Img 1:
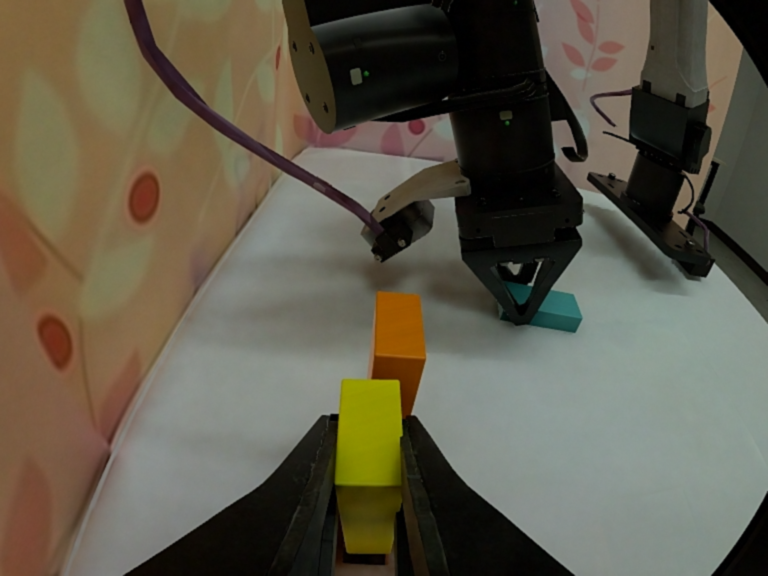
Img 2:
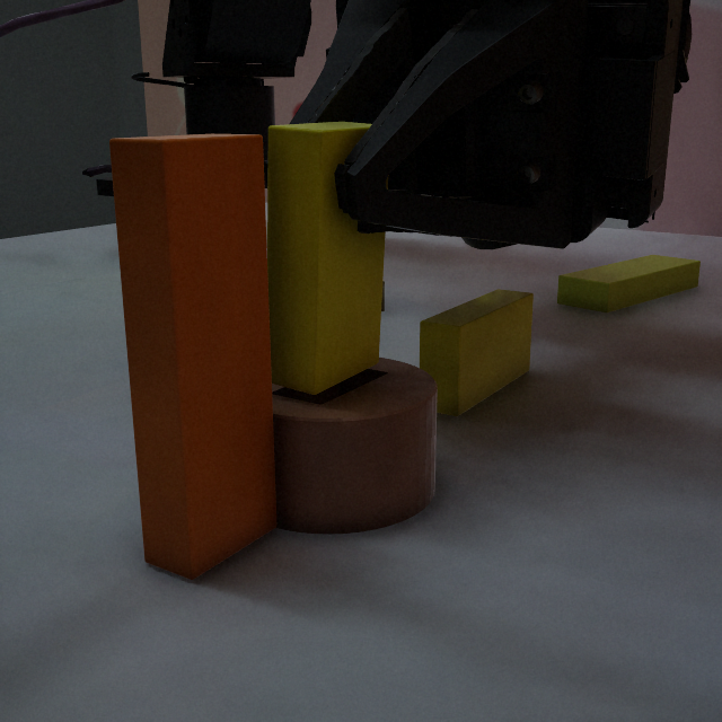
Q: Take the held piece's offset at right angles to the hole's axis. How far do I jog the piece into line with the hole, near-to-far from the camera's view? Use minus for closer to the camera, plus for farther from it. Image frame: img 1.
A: -2.6 mm
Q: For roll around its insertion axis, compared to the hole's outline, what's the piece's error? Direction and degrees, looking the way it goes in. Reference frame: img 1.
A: Counterclockwise 1.8°
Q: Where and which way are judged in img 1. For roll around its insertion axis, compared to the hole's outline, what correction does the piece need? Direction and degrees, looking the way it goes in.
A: Clockwise 1.8°
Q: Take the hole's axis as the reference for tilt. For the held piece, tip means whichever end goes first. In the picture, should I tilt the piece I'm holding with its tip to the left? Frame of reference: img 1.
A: Yes
